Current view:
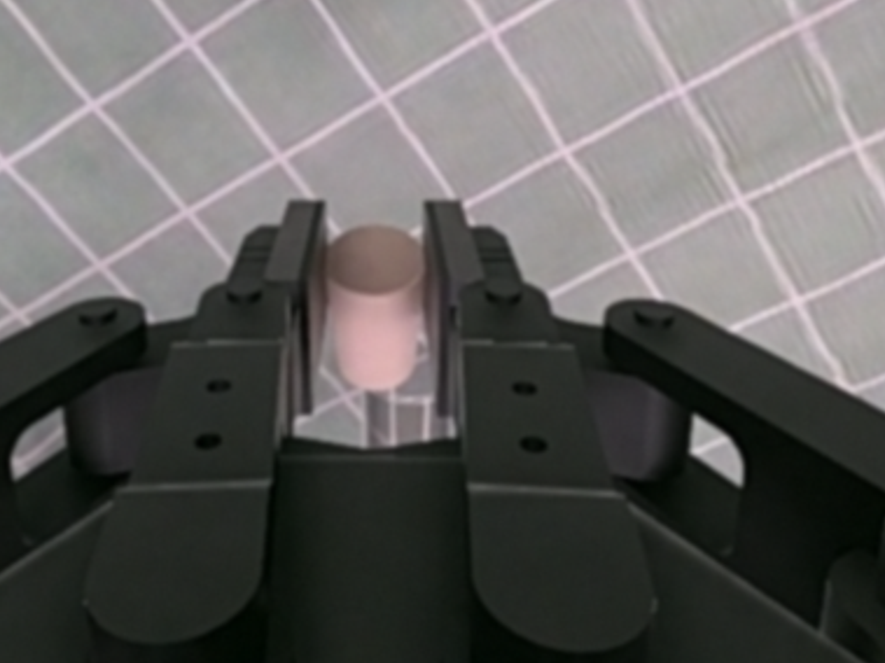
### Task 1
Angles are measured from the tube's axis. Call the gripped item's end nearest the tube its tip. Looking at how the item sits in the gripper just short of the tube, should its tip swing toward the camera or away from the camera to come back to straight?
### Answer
Its tip should swing 8° toward the camera.
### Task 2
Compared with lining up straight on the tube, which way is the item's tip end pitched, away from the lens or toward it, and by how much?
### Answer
Away from the lens, 8°
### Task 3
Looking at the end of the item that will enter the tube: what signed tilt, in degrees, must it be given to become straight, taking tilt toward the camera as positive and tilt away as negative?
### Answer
8°
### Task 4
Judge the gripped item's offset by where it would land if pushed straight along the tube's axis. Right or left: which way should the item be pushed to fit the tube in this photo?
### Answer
It should be pushed to the right.
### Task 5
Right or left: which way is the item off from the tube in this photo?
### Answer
It's off to the left.
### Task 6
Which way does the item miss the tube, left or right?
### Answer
left
